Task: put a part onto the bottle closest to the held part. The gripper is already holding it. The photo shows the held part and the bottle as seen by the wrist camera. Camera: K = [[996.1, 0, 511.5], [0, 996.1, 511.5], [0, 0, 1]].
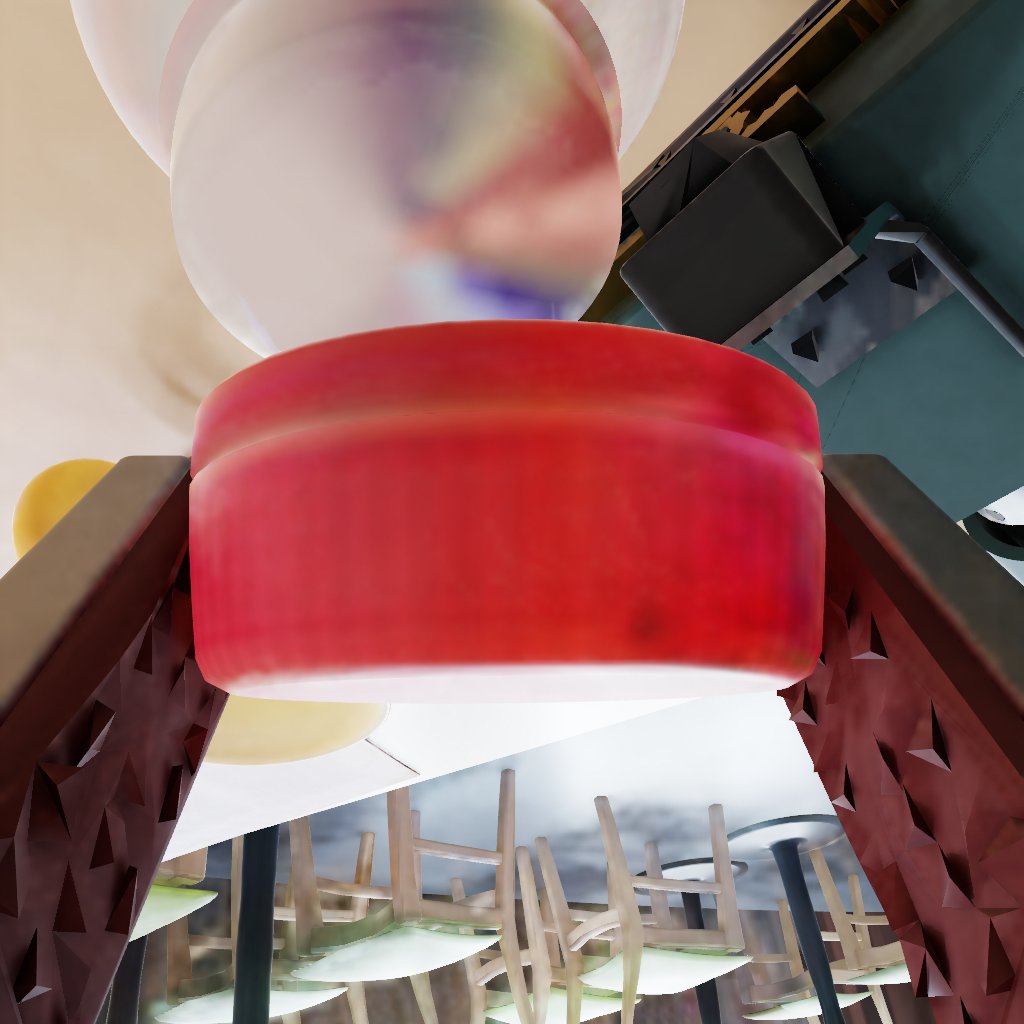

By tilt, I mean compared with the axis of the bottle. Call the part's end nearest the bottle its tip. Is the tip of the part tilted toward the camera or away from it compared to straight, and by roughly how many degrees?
Toward the camera, 22.2°

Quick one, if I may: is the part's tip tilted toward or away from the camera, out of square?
Toward

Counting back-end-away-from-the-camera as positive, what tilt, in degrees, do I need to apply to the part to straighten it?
-22.2 degrees

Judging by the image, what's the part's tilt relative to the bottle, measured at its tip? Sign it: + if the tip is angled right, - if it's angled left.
5.6°

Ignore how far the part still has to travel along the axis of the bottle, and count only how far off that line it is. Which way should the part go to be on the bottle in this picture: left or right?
left
